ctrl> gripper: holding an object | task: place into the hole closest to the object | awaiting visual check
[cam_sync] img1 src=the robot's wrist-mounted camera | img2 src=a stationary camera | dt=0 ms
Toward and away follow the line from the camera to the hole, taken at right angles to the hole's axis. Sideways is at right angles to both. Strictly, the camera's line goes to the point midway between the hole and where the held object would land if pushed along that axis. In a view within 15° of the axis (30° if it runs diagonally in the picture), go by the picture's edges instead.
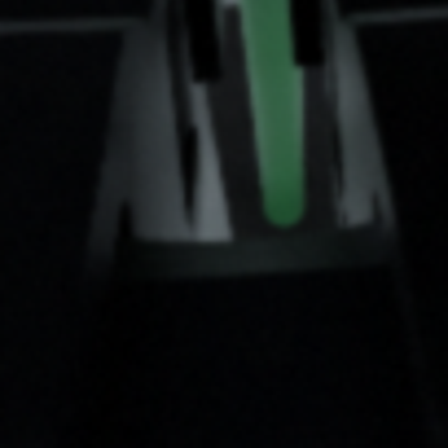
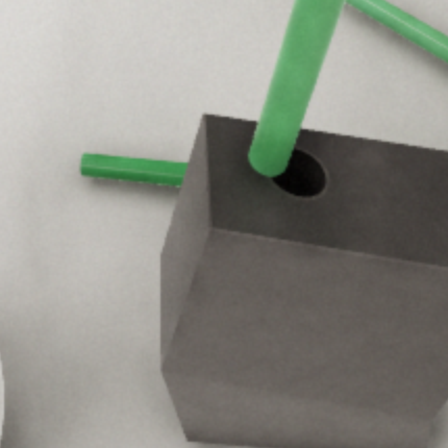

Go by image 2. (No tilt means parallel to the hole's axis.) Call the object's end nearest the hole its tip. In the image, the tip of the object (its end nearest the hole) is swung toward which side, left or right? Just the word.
right

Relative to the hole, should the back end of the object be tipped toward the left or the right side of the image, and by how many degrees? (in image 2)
Toward the right side, 2 degrees

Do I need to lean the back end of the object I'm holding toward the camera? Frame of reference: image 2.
No.

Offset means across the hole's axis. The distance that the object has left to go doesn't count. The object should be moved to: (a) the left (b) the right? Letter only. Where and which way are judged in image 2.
b
